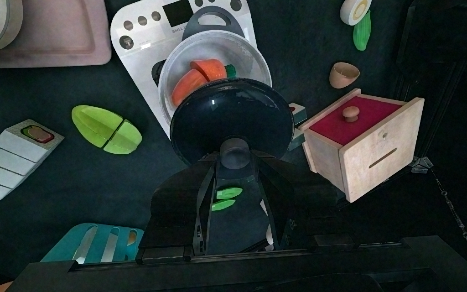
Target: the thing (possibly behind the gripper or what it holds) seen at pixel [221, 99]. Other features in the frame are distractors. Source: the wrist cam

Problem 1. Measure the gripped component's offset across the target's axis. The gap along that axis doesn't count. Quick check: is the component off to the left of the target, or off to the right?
It's off to the right.
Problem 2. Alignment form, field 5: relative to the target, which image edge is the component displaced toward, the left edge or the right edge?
Right edge
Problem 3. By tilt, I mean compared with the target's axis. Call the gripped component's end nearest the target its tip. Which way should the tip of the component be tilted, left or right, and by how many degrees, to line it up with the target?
Left, 13 degrees
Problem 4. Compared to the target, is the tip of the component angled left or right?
Right.
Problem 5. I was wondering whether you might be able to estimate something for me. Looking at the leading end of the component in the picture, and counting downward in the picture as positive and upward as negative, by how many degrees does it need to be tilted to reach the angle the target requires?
+13°
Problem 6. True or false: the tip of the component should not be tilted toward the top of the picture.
True
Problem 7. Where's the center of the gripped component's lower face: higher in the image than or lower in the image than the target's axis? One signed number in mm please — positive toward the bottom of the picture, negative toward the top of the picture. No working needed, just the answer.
31.1
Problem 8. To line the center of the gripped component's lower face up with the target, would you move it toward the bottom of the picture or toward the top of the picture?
Up
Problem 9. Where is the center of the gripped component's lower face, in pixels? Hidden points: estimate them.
(233, 137)
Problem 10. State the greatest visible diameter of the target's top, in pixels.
121
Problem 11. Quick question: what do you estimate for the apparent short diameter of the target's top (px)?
114
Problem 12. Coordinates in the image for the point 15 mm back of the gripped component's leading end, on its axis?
(234, 147)
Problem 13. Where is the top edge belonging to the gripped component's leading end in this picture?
(234, 76)
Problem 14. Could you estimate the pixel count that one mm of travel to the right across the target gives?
1.0
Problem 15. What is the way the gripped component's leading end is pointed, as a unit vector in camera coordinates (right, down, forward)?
[-0.08, -0.66, 0.75]
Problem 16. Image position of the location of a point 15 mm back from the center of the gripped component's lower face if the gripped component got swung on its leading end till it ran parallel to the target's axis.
(238, 144)
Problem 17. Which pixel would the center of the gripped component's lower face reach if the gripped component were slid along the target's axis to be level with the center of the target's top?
(225, 127)
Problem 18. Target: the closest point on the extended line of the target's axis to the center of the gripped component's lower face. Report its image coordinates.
(228, 106)
